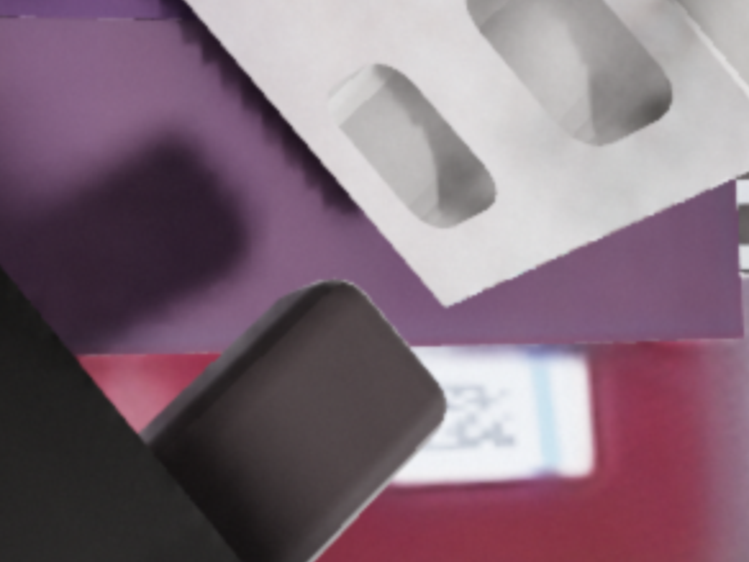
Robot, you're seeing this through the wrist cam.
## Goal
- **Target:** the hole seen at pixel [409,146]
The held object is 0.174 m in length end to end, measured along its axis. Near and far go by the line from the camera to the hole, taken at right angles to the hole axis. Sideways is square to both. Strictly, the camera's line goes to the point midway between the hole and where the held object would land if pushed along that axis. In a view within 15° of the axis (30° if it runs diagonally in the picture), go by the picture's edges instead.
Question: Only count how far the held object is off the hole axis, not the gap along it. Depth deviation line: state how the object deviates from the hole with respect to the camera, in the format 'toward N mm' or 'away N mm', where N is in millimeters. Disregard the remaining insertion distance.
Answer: away 3.1 mm

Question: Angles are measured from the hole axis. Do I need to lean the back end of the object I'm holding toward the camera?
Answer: Yes.

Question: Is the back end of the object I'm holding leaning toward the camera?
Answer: No.

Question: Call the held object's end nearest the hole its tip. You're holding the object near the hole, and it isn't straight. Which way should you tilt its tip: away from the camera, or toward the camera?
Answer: away

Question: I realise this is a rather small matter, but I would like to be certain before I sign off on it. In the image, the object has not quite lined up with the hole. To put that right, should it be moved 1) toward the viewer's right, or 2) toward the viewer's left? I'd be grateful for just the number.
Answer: 2

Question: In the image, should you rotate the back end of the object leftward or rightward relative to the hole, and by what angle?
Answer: Rightward, 2°
